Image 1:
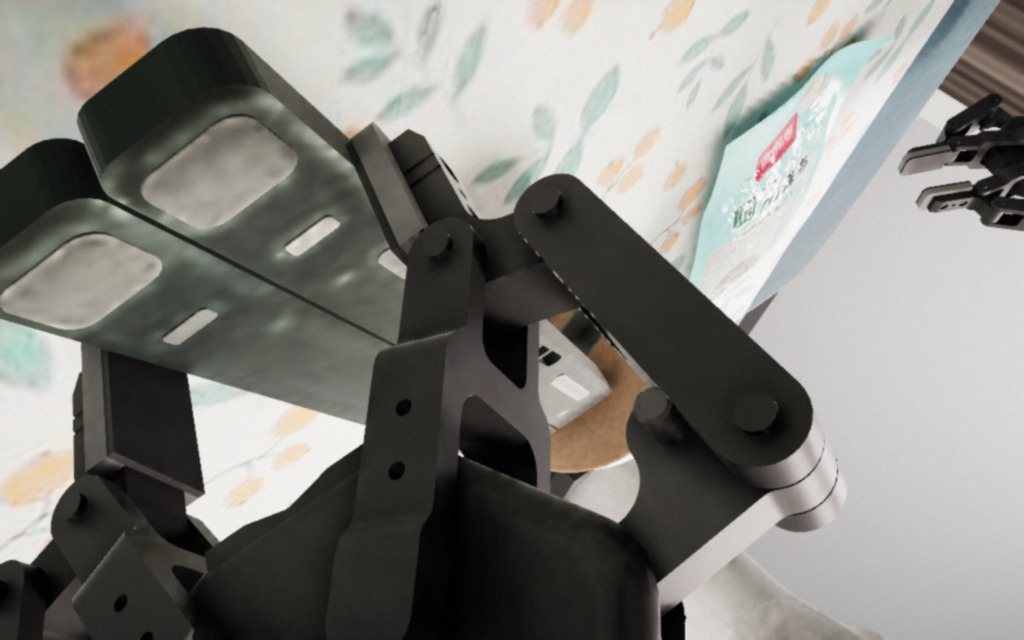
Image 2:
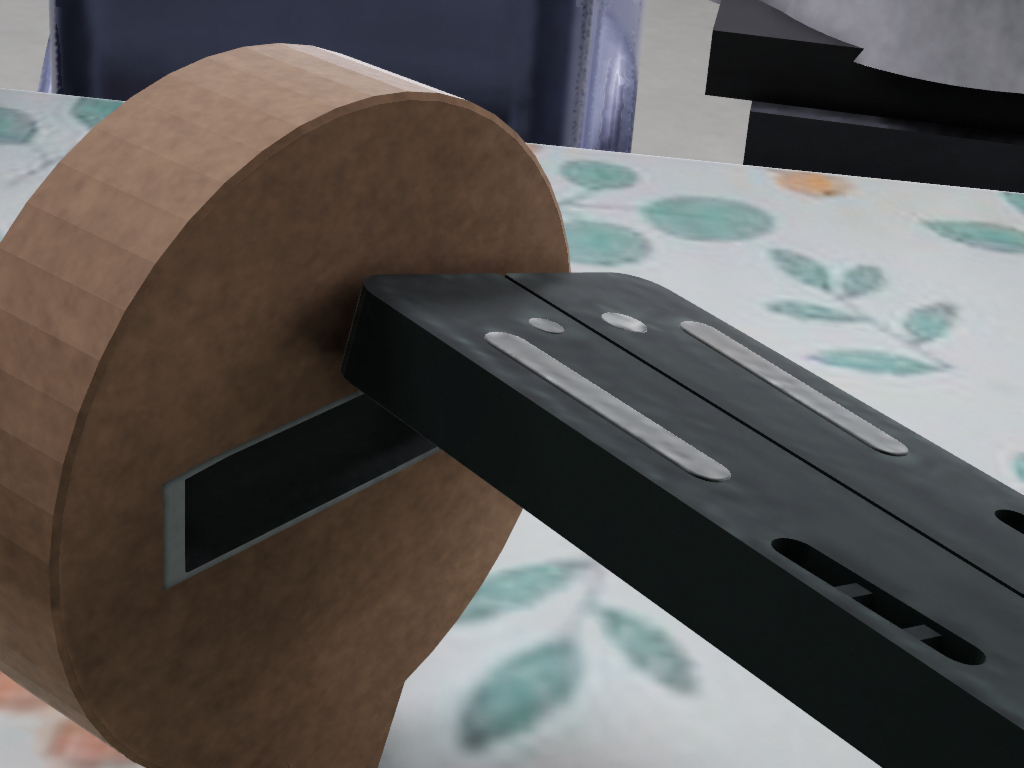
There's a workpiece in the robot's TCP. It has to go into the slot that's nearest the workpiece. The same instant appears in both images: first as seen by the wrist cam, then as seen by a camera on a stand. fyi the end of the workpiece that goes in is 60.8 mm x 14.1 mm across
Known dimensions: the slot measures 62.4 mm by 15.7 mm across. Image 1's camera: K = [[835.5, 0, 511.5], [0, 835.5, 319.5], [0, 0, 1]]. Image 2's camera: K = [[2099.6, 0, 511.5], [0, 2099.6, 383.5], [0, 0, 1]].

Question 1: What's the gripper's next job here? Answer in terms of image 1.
Swing the workpiece's tail end 8.8° down in the image and 3.9° away from the camera, pivoting on its leading end. Turn it 13.4° counterclockwise, as seen from its tail end. Move the workpiece 29 mm up in the image and 1 mm towards the camera. Then slide it straight in.
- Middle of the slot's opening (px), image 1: [564, 353]
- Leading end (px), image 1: [551, 416]
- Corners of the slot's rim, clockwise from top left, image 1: [595, 290], [620, 312], [533, 415], [510, 392]
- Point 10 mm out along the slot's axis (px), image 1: [556, 352]
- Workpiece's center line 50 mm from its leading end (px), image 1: [516, 397]
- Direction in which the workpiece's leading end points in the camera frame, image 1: [0.32, 0.25, 0.91]
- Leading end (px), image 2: [488, 314]
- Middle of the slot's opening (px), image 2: [344, 448]
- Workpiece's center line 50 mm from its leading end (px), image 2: [723, 465]
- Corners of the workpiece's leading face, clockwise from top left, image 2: [358, 274], [625, 271], [601, 349], [335, 362]
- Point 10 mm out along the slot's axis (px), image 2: [394, 474]
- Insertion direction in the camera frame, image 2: [-0.76, -0.35, 0.55]
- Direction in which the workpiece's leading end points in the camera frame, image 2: [-0.64, -0.43, 0.63]
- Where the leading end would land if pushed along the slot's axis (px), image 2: [459, 302]
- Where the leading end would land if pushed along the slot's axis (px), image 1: [555, 416]

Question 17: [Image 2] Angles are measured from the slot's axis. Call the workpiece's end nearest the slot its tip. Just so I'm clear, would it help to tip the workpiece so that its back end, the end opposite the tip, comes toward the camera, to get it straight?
No

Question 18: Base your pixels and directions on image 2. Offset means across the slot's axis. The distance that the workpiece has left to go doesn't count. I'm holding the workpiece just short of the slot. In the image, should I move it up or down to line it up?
down

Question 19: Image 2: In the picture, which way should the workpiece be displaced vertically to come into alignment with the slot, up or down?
Down

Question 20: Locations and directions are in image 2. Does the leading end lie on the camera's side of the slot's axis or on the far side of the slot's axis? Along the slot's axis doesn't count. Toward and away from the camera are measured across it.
Far side

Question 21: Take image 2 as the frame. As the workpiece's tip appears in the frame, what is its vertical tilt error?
Tip tilted up
